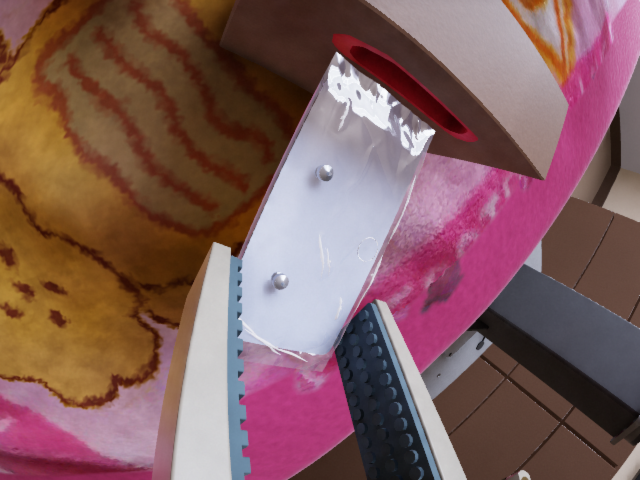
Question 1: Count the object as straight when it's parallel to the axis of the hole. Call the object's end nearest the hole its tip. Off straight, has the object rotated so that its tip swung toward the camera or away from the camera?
Away from the camera

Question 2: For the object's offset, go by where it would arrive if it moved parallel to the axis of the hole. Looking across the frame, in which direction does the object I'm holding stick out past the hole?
To the left.

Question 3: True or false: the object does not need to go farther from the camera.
True

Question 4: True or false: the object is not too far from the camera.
False
